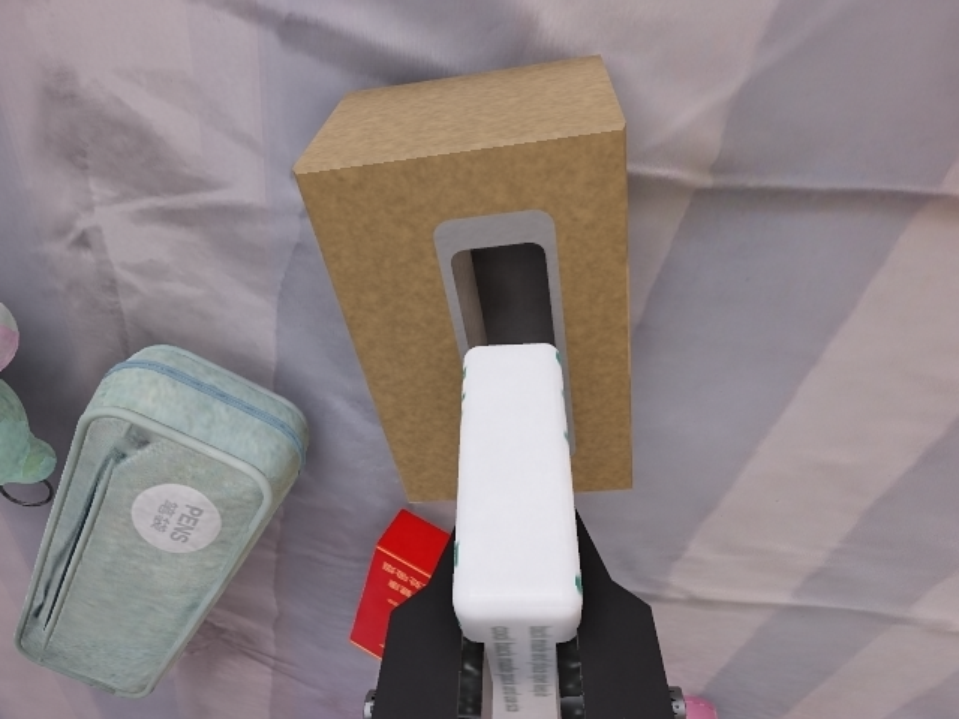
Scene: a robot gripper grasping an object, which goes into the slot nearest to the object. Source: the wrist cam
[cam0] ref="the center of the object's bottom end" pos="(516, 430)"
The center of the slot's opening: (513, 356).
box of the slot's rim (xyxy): [448, 240, 565, 446]
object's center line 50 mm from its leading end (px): (523, 676)
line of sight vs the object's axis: 54 degrees
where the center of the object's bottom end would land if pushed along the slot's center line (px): (517, 369)
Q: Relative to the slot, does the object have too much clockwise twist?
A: Yes.
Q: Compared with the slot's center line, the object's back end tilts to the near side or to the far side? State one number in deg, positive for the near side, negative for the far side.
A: -9
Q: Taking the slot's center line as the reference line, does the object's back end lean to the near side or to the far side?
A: far side
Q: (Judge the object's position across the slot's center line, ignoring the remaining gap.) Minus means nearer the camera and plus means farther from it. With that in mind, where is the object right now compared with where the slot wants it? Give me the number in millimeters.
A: +4 mm
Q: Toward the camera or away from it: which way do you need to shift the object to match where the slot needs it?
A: Toward
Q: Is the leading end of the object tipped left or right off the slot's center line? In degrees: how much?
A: left, 2 degrees
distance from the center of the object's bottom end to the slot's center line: 4 mm
